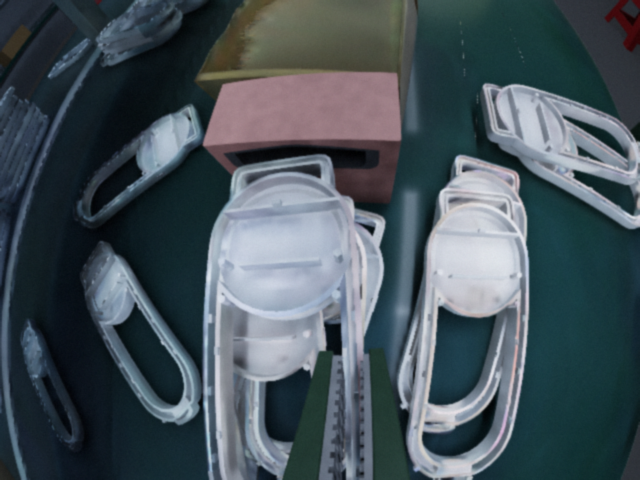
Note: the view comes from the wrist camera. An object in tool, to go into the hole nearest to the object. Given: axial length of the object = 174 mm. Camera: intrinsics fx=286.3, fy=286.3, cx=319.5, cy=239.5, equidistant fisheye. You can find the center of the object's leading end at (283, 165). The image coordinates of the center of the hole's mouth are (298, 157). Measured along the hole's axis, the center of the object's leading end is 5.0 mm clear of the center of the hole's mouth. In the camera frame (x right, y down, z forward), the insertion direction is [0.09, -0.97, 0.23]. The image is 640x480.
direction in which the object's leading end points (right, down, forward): [-0.03, -0.93, 0.37]
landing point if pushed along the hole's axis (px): (284, 156)
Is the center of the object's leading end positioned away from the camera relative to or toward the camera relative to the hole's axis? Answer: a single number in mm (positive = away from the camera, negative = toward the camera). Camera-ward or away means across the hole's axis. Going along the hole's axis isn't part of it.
1.8
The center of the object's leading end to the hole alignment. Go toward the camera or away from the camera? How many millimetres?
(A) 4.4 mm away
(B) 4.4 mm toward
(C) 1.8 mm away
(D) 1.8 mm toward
D
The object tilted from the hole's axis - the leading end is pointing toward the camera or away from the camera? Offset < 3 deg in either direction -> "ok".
away
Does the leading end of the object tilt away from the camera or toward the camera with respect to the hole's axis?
away
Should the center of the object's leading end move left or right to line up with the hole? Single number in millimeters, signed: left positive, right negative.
-6.8
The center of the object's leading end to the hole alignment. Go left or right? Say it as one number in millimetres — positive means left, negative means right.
-6.8
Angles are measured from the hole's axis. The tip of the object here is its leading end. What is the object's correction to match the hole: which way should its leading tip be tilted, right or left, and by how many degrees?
Right, 5.5 degrees
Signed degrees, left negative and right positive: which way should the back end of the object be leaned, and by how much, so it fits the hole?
-5.5°
